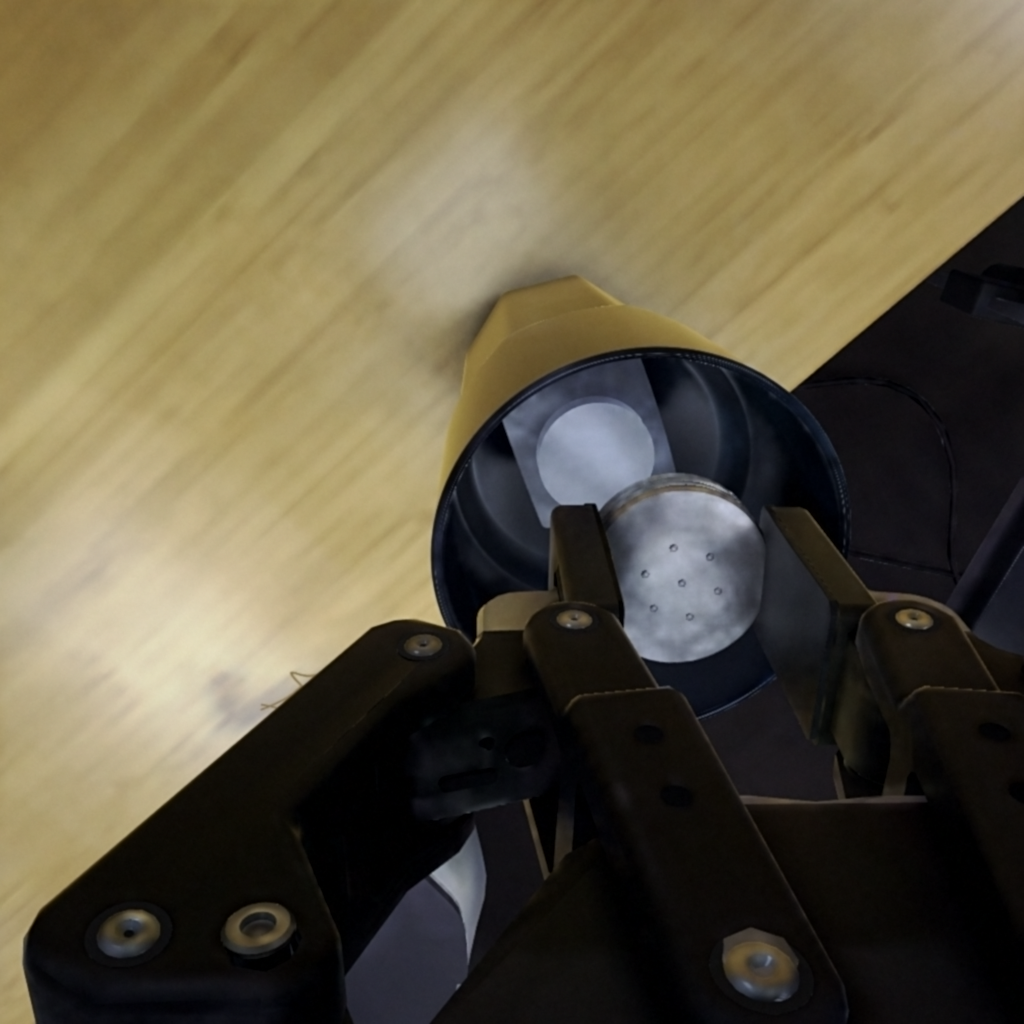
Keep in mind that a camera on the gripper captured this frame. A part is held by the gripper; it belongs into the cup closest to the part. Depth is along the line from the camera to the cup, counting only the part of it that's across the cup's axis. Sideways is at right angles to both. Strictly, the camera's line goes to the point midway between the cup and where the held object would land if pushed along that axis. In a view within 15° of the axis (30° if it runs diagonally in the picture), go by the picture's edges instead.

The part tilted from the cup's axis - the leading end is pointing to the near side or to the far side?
far side
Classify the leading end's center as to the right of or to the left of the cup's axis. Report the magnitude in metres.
right, 0.004 m
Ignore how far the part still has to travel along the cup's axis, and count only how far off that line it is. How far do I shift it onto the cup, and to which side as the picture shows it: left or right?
4 mm to the left
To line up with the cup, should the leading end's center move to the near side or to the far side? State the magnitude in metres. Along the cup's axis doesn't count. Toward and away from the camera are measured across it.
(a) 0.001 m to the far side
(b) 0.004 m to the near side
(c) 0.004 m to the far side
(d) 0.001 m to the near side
c
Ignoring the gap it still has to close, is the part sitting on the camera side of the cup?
Yes
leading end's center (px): x=670, y=560
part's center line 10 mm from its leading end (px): x=681, y=581
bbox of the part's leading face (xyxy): [580, 473, 759, 643]
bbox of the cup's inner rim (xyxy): [440, 358, 840, 725]
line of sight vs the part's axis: 23°
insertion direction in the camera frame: [-0.08, -0.39, 0.92]
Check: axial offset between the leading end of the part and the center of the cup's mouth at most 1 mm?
no
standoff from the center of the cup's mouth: 0.012 m
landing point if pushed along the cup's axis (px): x=656, y=531
